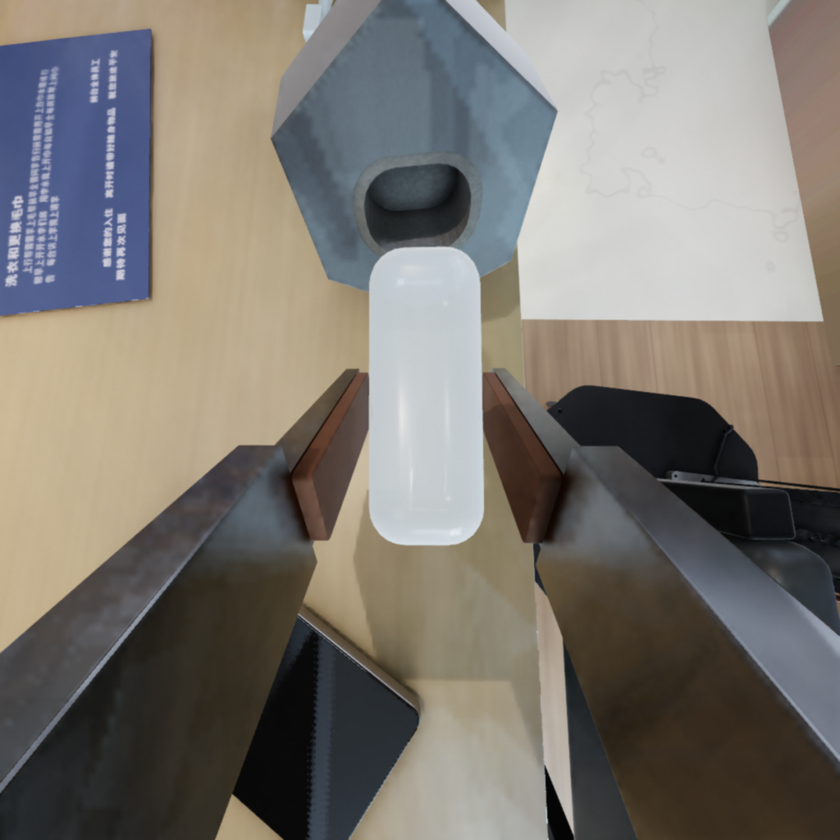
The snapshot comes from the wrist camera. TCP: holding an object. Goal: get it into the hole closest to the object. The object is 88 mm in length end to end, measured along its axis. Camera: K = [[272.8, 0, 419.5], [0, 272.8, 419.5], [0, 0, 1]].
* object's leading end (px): (424, 257)
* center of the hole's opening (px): (418, 214)
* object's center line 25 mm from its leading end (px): (424, 335)
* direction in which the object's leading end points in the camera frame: [-0.01, -1.00, 0.04]
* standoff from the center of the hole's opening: 20.8 mm
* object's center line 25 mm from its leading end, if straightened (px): (433, 320)
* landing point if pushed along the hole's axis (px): (417, 214)

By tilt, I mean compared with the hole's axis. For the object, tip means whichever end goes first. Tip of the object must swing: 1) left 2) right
1

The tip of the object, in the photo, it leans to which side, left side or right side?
right

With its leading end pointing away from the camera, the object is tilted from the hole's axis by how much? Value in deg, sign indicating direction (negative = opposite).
-18

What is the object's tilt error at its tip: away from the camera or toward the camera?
The tip is off by 18° toward the camera.
